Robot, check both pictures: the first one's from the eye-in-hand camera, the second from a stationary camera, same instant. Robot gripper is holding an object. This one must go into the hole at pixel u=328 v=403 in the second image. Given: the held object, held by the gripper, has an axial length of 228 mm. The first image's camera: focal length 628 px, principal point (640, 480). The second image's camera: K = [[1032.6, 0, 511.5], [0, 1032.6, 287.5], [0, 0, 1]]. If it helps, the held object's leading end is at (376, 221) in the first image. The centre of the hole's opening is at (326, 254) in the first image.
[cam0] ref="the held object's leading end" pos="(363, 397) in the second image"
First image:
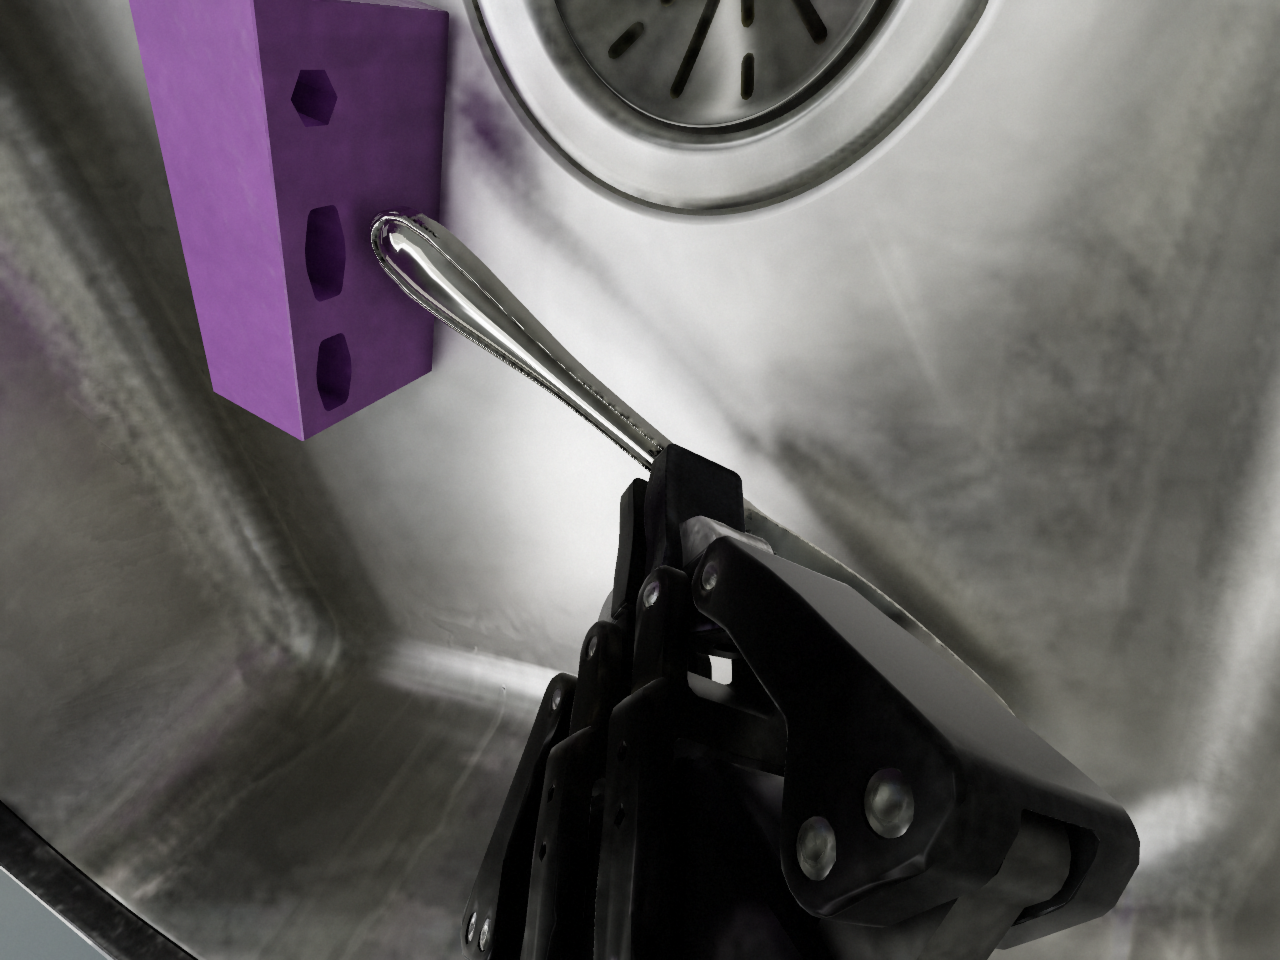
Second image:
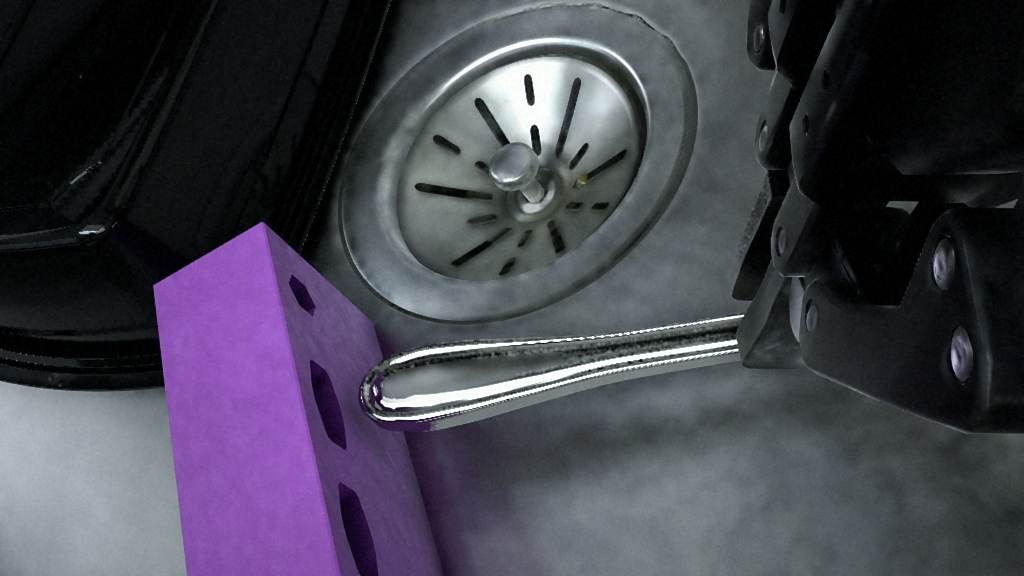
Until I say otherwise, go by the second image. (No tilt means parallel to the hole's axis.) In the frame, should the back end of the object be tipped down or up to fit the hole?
up

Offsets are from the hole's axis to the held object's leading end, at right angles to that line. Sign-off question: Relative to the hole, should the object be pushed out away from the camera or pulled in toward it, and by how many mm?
In toward the camera, 14 mm

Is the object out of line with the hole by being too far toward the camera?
No

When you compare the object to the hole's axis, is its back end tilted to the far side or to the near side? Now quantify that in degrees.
8.9° to the near side

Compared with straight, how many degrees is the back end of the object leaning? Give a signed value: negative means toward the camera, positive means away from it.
-8.9°

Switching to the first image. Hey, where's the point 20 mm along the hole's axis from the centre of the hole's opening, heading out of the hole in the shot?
(392, 287)

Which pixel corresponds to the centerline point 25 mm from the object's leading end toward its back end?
(456, 287)

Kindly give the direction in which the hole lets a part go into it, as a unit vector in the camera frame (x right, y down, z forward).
[-0.87, -0.45, 0.19]

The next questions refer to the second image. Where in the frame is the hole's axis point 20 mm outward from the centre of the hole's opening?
(403, 362)

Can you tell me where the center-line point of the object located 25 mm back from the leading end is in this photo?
(459, 382)

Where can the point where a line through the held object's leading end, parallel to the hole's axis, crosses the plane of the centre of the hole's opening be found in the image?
(352, 403)

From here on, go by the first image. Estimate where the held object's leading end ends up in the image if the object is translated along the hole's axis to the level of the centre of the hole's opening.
(366, 217)
